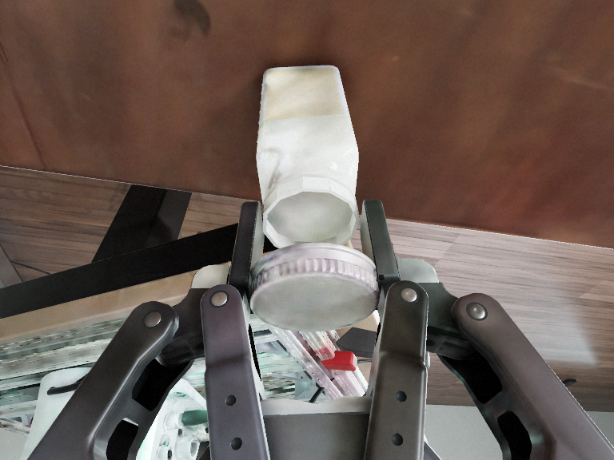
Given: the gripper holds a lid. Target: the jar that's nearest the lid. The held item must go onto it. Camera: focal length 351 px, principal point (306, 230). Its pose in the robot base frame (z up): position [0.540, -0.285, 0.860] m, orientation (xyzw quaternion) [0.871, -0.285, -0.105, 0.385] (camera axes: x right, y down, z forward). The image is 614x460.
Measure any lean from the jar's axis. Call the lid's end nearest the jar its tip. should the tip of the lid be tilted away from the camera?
yes
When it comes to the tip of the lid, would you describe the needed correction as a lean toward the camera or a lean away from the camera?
Away
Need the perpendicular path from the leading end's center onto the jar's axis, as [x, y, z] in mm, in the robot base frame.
[0.4, -0.1, 0.0]
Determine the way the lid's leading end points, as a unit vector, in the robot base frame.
[0.05, 0.06, -1.00]
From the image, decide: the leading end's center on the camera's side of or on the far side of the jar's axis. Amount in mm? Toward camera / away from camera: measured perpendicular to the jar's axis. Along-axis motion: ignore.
far side, 0.2 mm
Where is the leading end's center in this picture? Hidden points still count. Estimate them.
(313, 280)
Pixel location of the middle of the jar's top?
(310, 225)
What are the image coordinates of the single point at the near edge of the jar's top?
(308, 188)
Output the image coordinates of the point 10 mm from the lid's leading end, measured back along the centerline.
(314, 306)
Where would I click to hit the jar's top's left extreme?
(262, 228)
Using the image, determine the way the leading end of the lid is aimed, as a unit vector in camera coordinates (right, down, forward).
[-0.03, -0.78, 0.63]
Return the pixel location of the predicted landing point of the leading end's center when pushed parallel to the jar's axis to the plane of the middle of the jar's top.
(310, 225)
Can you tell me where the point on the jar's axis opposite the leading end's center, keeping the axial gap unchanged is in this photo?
(314, 279)
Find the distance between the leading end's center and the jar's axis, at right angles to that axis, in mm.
0.4 mm
